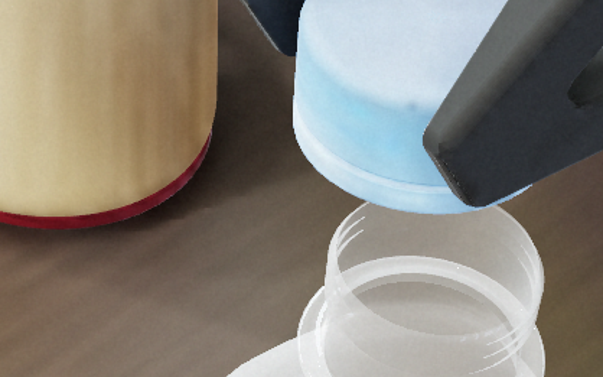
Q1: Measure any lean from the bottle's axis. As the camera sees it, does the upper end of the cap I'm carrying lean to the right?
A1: No
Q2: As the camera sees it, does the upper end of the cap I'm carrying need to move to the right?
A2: Yes
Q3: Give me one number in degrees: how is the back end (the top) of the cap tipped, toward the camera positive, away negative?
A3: -3°
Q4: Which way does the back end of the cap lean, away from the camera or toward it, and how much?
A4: Away from the camera, 3 degrees.
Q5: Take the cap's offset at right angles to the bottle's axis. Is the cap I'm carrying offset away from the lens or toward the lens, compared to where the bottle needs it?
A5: It's offset away from the lens.
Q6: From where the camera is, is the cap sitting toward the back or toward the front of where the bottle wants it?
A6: back
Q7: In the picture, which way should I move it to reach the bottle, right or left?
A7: right
